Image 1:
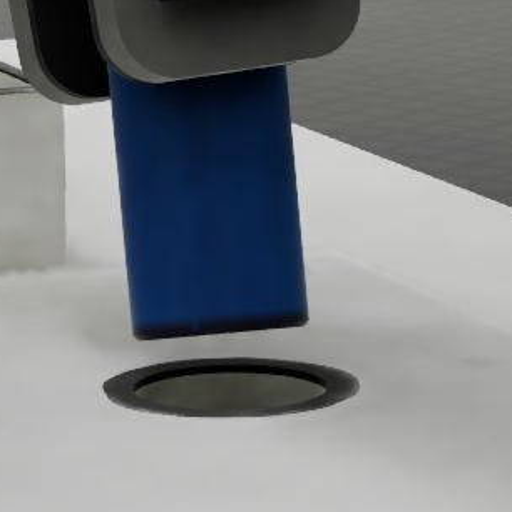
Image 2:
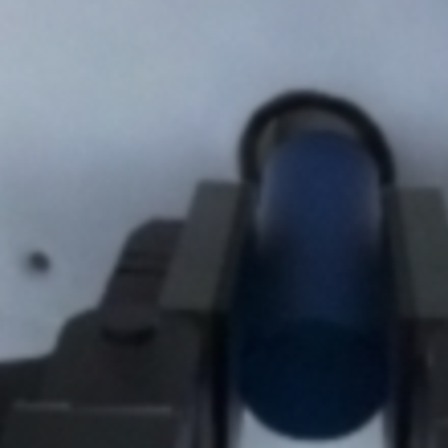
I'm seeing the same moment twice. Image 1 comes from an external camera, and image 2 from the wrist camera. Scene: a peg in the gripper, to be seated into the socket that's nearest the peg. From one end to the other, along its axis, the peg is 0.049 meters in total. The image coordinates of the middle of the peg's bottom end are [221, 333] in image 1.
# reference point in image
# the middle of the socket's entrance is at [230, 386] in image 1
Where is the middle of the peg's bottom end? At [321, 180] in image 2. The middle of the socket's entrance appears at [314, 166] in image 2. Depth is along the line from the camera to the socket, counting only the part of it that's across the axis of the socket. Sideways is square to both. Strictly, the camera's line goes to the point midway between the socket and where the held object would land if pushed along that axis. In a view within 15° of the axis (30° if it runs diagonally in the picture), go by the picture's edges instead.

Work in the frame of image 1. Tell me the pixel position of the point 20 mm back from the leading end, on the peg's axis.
[200, 107]
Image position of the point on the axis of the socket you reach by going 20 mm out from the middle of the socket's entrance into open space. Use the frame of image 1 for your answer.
[227, 162]
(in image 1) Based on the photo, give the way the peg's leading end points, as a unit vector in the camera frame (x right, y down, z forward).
[0.09, 1.00, 0.03]
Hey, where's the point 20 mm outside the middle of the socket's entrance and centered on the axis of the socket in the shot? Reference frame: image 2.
[274, 229]
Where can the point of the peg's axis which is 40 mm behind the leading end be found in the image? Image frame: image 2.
[315, 338]
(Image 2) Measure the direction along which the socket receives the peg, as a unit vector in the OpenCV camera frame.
[0.25, -0.23, 0.94]
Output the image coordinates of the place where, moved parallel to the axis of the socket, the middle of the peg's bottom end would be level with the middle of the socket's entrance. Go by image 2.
[328, 168]
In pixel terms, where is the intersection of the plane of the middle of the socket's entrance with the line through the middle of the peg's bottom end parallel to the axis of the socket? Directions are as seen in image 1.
[222, 381]
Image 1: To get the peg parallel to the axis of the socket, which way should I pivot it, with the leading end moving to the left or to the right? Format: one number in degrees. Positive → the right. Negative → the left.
-4
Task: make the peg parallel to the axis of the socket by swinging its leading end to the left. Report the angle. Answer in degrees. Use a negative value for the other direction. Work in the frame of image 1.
4
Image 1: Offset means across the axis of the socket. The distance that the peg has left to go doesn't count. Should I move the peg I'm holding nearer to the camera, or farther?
I should move it nearer.
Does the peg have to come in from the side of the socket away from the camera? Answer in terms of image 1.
Yes
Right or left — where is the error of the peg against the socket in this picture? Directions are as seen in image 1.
Left
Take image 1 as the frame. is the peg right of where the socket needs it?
no
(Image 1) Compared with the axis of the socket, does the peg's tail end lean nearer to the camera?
No
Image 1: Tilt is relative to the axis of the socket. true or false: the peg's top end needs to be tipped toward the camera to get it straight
true
